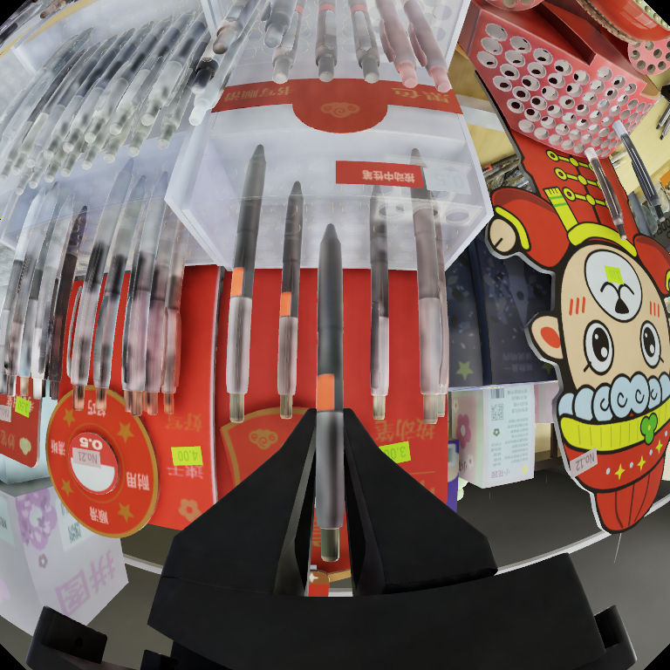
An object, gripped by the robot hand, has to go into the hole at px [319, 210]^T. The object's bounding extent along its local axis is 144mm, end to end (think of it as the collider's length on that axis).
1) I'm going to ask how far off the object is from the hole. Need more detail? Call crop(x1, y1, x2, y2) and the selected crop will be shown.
crop(270, 160, 390, 280)
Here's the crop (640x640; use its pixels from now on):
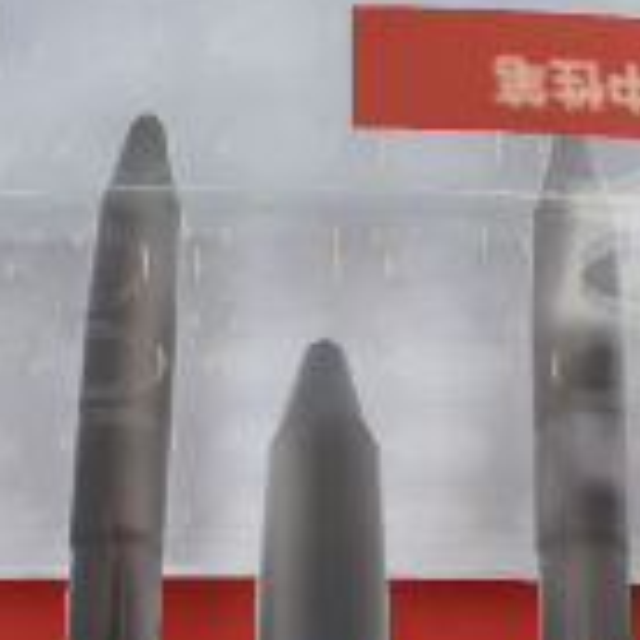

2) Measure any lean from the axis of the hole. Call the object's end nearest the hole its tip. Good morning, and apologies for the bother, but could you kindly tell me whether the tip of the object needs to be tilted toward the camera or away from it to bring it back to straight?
Toward

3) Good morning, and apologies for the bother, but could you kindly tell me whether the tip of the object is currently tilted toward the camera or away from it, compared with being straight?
Away

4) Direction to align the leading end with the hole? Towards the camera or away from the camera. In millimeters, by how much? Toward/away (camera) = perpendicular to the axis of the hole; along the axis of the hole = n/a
towards, 6.9 mm

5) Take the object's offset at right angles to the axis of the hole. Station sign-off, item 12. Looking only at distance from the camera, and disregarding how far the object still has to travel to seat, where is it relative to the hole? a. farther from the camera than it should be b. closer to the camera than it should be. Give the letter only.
a
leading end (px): (324, 346)
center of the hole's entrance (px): (267, 270)
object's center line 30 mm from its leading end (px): (322, 609)
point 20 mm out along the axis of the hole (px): (261, 462)
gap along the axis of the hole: 3.9 mm
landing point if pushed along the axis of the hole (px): (324, 312)
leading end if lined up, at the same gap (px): (266, 305)
